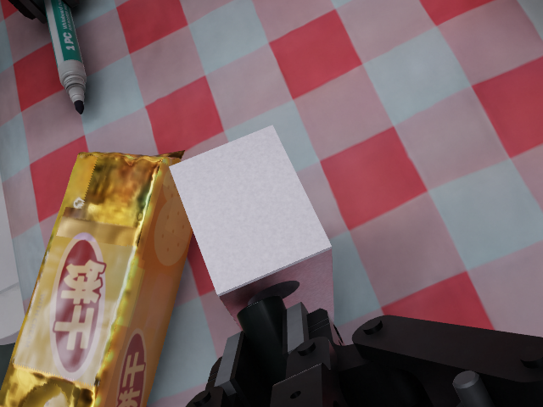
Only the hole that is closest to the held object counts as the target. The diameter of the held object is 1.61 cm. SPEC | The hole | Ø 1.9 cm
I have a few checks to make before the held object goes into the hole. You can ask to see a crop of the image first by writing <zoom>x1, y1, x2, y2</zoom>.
<zoom>170, 227, 350, 407</zoom>
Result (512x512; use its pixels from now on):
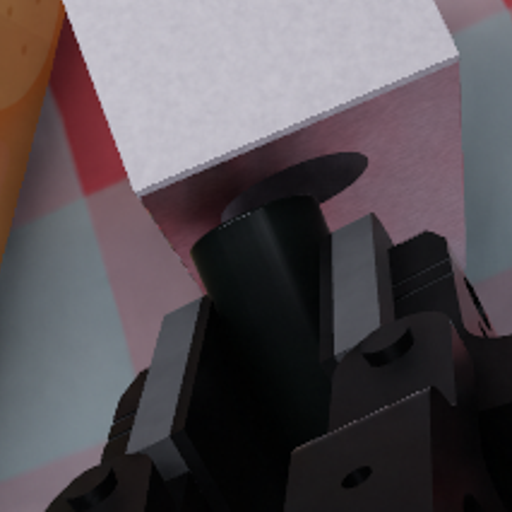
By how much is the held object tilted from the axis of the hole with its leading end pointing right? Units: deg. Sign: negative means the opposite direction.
-1
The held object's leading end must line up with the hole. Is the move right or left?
right
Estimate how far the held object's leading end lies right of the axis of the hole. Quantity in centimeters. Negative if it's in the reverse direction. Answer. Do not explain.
-0.61
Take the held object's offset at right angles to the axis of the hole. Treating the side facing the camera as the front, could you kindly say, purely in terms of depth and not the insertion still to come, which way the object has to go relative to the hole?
Toward the back
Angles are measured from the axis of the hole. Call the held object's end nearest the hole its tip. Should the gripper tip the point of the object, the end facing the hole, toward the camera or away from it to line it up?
Away from it
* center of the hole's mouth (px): [295, 191]
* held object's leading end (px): [252, 223]
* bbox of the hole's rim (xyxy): [221, 151, 368, 228]
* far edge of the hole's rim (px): [302, 212]
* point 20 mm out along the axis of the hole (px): [360, 346]
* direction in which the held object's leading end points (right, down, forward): [-0.40, -0.85, 0.35]
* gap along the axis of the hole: 0.26 cm
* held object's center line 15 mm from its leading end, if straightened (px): [300, 343]
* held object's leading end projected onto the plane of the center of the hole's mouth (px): [244, 204]
